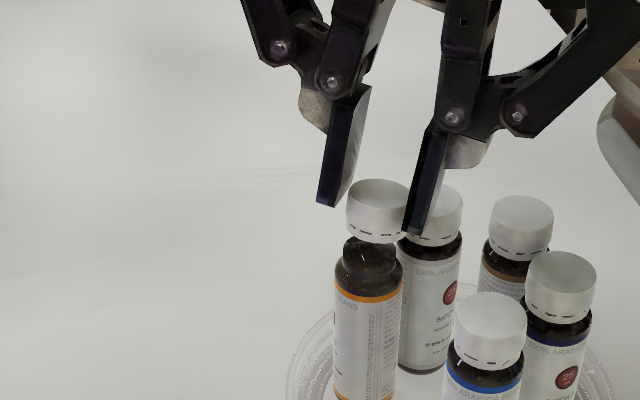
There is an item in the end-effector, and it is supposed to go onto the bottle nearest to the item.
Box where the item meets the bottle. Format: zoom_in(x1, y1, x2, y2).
zoom_in(320, 140, 460, 280)
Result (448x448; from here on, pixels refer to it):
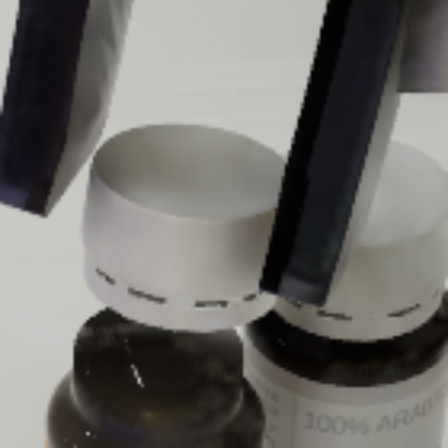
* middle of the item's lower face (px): [180, 281]
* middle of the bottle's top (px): [158, 350]
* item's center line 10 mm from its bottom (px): [190, 198]
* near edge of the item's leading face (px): [179, 331]
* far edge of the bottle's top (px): [161, 297]
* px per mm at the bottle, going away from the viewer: 5.9
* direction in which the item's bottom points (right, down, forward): [-0.08, 0.88, 0.48]
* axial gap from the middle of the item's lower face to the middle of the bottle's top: 8.5 mm
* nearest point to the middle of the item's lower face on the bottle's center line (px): [161, 287]
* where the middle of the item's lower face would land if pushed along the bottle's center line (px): [177, 344]
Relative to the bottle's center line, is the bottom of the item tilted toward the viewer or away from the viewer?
toward
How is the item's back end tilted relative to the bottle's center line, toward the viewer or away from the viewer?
away
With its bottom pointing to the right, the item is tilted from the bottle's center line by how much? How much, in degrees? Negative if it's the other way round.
-4.1
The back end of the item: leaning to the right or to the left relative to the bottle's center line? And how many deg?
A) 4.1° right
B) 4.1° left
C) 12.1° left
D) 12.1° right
A
